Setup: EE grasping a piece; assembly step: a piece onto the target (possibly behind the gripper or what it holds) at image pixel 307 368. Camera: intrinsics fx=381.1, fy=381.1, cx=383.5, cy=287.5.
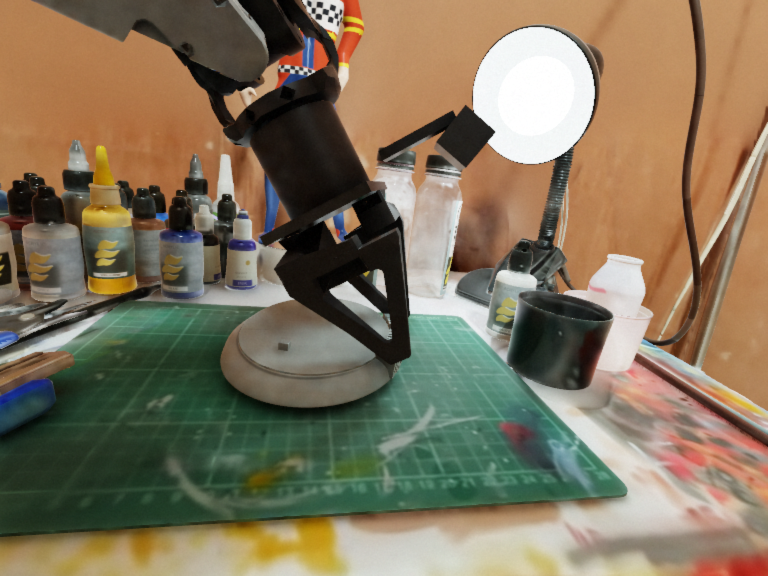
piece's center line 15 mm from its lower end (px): (319, 325)
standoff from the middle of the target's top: 4.1 mm
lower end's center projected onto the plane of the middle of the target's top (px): (317, 350)
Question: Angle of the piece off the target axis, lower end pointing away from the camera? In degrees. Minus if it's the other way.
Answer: -1
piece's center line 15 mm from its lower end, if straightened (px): (319, 325)
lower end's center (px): (318, 345)
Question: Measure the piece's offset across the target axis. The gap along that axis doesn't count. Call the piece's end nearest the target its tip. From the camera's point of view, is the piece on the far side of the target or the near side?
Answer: The far side
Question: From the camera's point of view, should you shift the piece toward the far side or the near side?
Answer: The near side
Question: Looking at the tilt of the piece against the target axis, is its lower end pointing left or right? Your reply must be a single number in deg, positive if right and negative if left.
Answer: 0
